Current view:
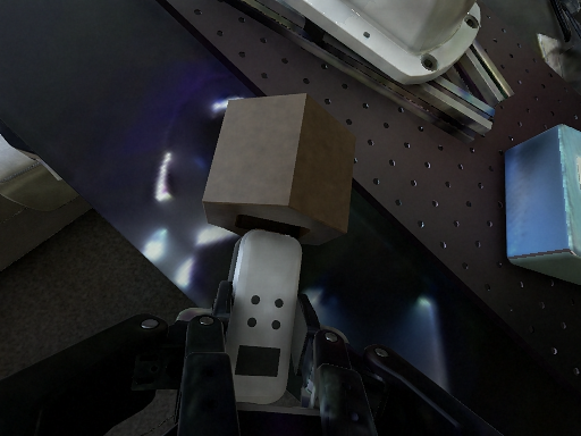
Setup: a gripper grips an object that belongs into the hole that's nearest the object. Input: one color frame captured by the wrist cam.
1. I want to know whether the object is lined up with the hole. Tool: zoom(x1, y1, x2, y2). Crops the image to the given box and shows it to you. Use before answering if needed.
zoom(150, 156, 430, 436)
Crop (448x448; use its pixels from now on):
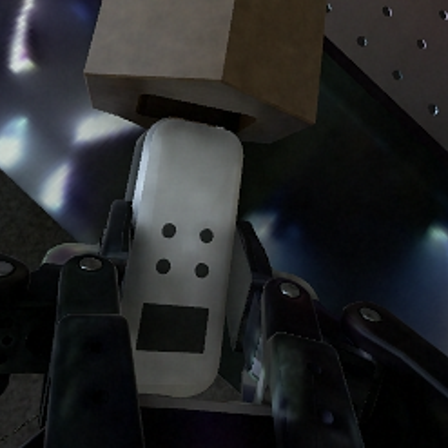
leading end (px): (191, 128)
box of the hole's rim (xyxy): [135, 91, 261, 134]
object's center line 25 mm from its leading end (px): (180, 198)
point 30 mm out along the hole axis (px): (177, 206)
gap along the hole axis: 2.0 mm
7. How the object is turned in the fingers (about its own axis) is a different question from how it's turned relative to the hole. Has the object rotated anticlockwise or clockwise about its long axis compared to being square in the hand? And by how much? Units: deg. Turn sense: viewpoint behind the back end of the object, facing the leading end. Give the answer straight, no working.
10° clockwise
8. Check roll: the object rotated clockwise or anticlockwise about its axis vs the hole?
clockwise
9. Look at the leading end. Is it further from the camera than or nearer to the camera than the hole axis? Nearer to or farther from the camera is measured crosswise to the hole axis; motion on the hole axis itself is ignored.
further
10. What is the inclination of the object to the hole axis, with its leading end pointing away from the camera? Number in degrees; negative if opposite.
2
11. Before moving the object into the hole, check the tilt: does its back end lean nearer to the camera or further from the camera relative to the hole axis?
nearer
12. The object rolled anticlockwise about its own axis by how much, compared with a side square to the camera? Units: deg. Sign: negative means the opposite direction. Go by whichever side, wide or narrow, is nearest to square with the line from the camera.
-16
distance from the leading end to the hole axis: 10.8 mm
